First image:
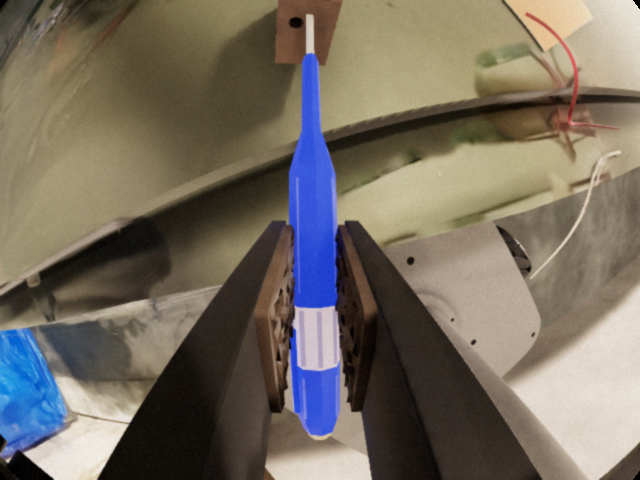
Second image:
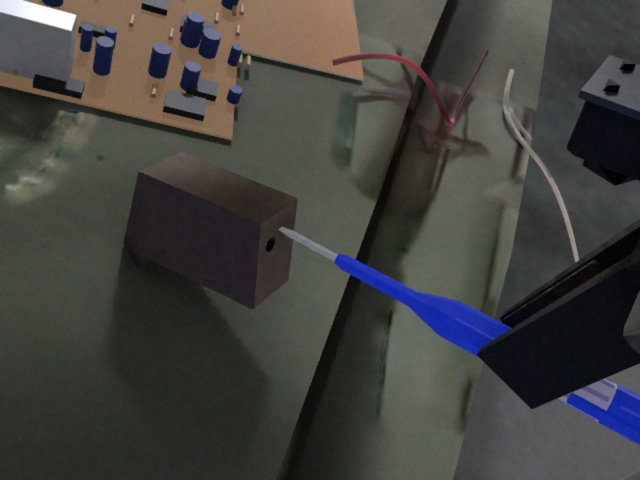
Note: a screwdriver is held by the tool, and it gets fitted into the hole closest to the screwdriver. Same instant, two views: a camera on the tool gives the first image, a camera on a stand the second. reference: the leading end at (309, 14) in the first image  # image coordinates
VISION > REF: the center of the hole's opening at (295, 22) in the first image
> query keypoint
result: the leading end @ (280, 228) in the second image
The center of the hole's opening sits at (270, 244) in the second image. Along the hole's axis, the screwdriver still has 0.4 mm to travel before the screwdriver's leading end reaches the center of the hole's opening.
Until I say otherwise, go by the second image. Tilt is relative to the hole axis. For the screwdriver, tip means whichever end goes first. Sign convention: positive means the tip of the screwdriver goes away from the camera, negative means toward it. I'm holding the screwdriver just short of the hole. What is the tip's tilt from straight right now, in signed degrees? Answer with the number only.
-4
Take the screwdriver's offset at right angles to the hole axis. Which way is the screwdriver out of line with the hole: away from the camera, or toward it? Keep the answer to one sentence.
It is out of line away from the camera.
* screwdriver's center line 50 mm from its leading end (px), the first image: (311, 105)
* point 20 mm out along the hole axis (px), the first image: (295, 49)
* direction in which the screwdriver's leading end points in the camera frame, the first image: [-0.03, -1.00, 0.06]
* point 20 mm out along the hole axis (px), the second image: (313, 263)
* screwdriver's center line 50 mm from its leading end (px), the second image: (389, 286)
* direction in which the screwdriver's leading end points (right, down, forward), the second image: [-0.84, -0.44, 0.32]
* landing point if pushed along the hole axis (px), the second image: (279, 227)
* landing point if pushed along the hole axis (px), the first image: (309, 14)
